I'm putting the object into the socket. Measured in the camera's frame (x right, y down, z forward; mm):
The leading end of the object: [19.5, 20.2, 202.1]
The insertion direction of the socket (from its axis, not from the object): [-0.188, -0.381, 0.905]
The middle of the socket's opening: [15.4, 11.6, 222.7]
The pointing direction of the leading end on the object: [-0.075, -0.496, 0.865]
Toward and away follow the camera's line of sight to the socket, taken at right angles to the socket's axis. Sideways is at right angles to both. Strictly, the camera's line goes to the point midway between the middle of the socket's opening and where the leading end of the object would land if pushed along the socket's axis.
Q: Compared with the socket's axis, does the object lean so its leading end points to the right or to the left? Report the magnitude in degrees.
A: Right, 9°
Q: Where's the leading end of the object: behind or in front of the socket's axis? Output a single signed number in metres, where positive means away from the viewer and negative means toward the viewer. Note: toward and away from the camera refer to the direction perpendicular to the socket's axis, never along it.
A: -0.0001
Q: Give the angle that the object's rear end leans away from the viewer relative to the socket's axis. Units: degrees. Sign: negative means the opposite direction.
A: 3
